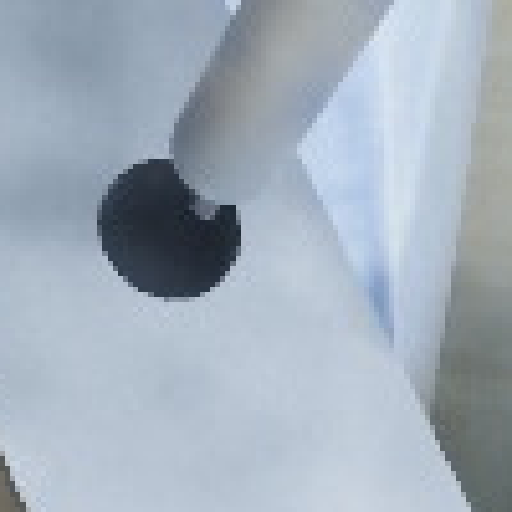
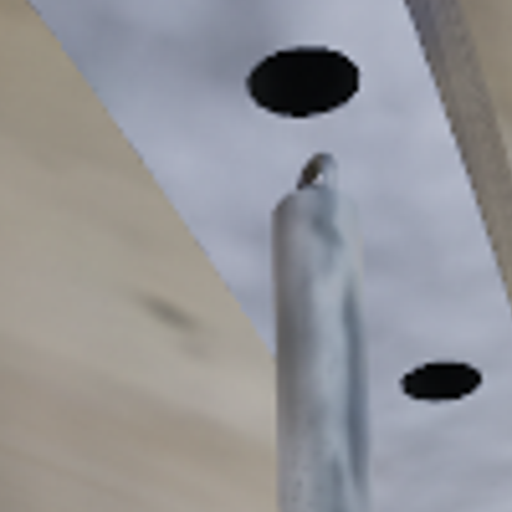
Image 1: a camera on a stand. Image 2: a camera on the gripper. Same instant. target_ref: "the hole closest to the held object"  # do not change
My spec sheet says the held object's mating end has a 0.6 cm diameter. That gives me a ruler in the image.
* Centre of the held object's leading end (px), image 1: (206, 182)
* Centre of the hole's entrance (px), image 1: (169, 228)
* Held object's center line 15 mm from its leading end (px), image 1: (264, 87)
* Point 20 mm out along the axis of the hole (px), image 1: (265, 116)
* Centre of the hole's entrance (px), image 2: (303, 82)
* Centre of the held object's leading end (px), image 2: (313, 160)
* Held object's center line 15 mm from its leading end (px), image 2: (320, 321)
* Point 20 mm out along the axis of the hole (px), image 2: (328, 286)
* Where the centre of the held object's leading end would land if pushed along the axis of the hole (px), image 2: (304, 81)
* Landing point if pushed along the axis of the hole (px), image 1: (169, 226)
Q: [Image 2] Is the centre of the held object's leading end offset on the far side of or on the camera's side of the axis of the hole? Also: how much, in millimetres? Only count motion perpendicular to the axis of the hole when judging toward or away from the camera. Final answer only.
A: 0.1 mm to the camera's side
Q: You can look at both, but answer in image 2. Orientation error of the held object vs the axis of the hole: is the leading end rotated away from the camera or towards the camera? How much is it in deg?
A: 2 deg away
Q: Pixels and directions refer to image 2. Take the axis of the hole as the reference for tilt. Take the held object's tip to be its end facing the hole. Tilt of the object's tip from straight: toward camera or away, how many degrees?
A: Away, 2°
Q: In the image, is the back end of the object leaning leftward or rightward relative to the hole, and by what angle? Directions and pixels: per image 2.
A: Leftward, 3°
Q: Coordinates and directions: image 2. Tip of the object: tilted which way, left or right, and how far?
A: 3° to the right
